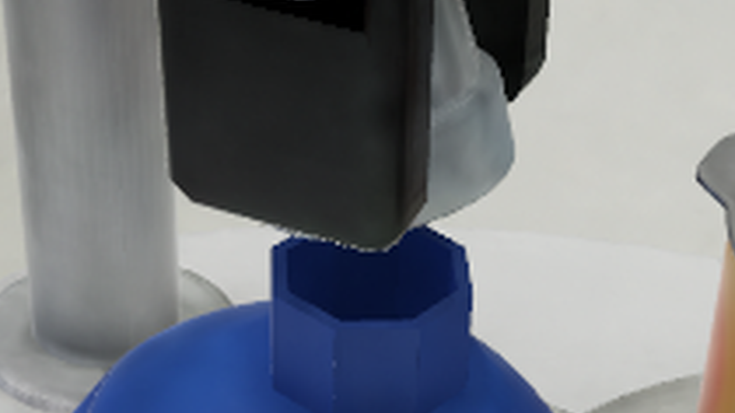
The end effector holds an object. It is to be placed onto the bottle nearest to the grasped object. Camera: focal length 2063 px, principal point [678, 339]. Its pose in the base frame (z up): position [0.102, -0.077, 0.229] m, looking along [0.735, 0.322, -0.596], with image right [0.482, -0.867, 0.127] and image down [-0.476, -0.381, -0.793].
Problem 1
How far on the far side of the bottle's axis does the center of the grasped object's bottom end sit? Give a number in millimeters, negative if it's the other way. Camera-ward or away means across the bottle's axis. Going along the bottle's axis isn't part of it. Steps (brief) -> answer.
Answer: Leading end at [385, 179], bottle at [372, 269]
Gap along the axis ≈ 8.3 mm
Pushed straight on, it lands at [381, 252]
Its miss has a component of 17.0 px farther from the camera
Scale that way ≈ 6.17 px/mm
Offset = 17.0 / 6.17 = 2.8 mm
=> 2.8

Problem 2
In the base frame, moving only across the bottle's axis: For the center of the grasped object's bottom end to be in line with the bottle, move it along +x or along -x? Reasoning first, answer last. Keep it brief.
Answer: Move right ≈ -0.8 mm, along [0.56, -0.83, 0.00]
Move farther from the camera ≈ -2.8 mm, along [0.83, 0.56, 0.00]
x: -0.8 × 0.56 + -2.8 × 0.83 = -2.8 mm
=> -x

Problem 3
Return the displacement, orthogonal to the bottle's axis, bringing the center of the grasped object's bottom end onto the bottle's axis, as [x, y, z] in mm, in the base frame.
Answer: [-2.7, -0.9, 0.0]

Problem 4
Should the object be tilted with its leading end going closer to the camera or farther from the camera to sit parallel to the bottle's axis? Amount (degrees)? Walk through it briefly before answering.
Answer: If it were straight, the object would be seen about 57° from end-on
It's seen about 66° from end-on
Its top leans 66 - 57 = 9° farther from the camera, so its leading end points closer to the camera
=> Farther, 9 degrees

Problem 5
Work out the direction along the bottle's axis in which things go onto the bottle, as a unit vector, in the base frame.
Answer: [0.00, 0.00, -1.00]

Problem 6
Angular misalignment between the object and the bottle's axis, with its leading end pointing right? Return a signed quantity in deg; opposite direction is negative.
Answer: 15

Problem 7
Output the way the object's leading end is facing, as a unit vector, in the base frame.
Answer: [0.03, -0.29, -0.96]

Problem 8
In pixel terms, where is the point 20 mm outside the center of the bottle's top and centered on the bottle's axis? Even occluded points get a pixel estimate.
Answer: [381, 83]

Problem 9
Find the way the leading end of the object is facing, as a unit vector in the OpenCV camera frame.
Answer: [0.15, 0.85, 0.50]

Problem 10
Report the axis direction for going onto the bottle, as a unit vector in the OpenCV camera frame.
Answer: [-0.13, 0.79, 0.60]
